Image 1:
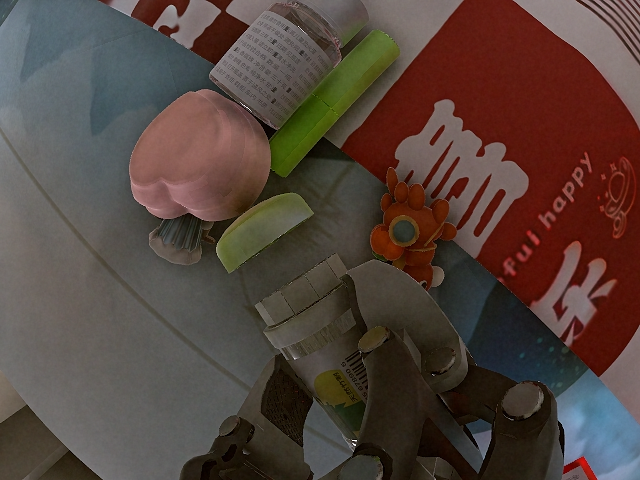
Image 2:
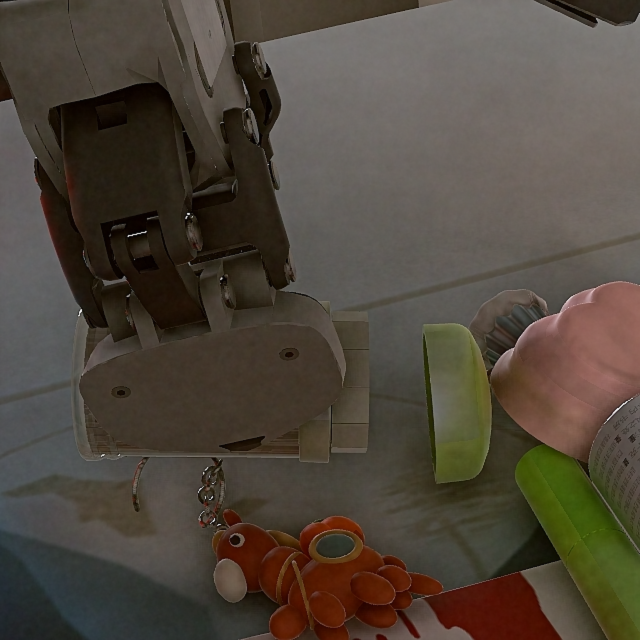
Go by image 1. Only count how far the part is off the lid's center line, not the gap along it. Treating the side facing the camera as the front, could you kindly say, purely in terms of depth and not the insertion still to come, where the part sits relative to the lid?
In front of it

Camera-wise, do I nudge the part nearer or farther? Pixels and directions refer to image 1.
farther

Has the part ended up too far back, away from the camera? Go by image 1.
No

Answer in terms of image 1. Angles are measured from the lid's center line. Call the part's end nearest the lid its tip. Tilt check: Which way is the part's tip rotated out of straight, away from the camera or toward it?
The tip is rotated 5° away from the camera.

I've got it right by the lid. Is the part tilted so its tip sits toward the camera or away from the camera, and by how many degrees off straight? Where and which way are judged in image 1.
Tip away from the camera, 5°

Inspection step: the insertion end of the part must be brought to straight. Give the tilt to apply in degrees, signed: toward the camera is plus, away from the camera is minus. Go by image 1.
5°

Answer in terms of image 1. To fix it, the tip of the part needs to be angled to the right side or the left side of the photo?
It needs to be angled to the left side.
